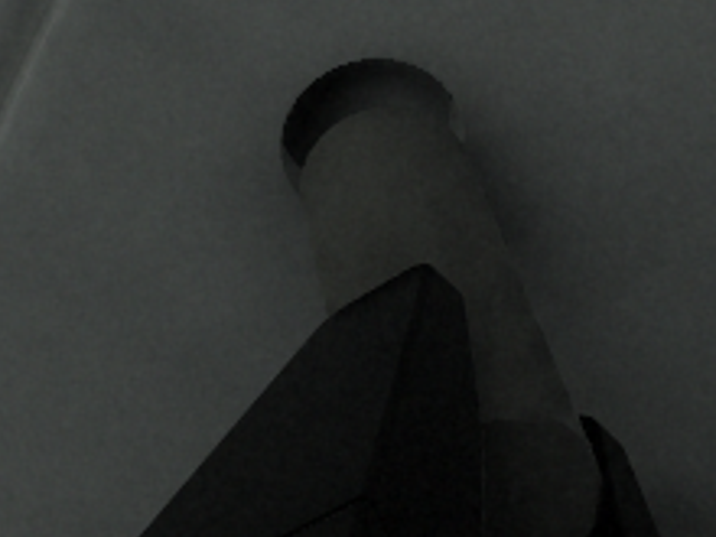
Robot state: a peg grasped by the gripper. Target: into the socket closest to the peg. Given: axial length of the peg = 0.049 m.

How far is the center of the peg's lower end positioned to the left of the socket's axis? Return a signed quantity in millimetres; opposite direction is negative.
-0.1
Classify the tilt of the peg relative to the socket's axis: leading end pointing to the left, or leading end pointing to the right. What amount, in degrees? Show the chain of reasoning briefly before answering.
Leading end at (385, 182)
30 mm back along its center line: (442, 359)
If it were straight, that would be at (435, 360)
The difference has a component of 7.3 px to the right
At about 12.76 px/mm, that's 7.3 / 12.76 = 0.6 mm
Its rear end leans asin(0.6 / 30) = 1° that way, so its leading end points to the left
Answer: 1 degree left
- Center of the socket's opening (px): (373, 143)
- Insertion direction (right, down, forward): [-0.17, -0.40, 0.90]
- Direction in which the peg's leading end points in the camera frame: [-0.19, -0.39, 0.90]
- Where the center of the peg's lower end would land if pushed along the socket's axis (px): (379, 163)
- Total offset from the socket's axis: 2.2 mm
